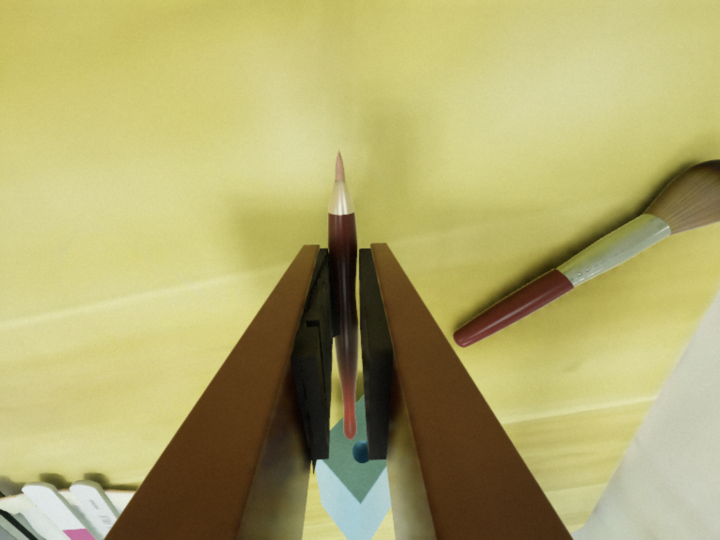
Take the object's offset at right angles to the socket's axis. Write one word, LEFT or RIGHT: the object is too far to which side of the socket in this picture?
LEFT
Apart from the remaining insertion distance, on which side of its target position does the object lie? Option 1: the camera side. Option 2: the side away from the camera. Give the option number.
1
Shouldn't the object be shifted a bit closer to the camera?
No
